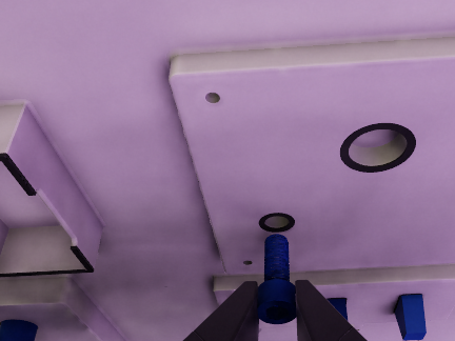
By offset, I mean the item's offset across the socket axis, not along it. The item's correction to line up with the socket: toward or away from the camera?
Away
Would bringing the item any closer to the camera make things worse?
Yes
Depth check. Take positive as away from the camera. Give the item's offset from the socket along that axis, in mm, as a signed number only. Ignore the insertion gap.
-3
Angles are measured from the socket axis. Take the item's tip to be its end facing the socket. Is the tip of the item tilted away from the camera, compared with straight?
Yes
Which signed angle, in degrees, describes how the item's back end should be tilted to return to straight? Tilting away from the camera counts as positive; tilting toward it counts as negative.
+11.7°
